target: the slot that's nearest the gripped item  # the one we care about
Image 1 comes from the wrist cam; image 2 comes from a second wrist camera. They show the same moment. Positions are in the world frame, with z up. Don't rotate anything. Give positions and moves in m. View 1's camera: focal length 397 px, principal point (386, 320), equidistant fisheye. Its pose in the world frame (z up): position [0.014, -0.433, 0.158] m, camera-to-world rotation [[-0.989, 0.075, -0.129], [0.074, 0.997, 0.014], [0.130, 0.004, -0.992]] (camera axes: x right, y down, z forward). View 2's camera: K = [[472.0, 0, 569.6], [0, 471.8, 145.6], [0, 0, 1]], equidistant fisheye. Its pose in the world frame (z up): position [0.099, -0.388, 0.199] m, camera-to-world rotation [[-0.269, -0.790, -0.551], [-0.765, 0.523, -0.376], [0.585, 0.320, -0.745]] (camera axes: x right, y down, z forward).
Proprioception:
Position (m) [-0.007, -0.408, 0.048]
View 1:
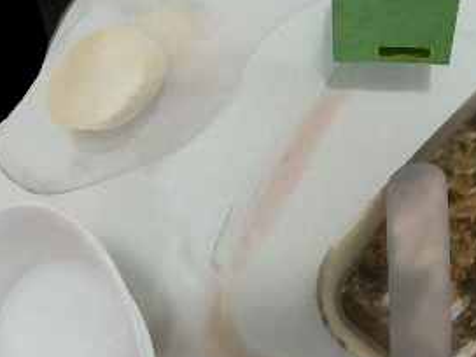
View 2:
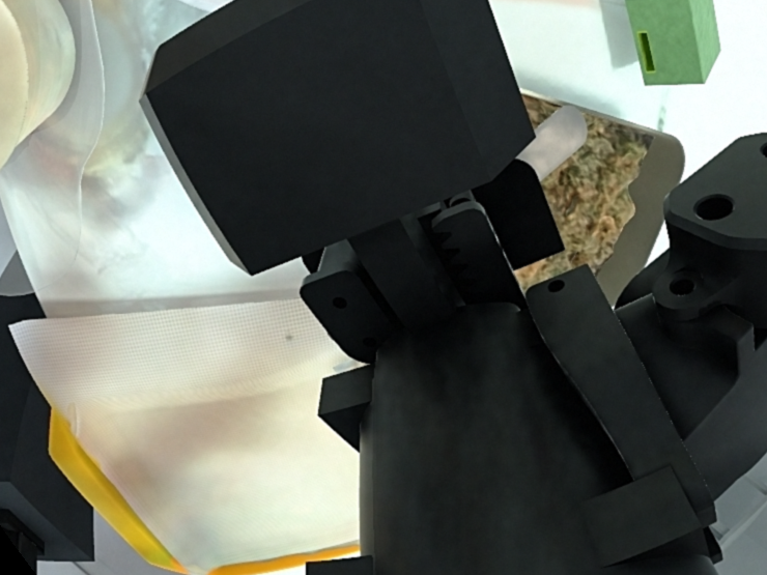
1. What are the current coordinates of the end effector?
[-0.007, -0.408, 0.048]
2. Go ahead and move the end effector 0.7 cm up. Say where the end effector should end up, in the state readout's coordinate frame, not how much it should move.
[-0.007, -0.408, 0.055]
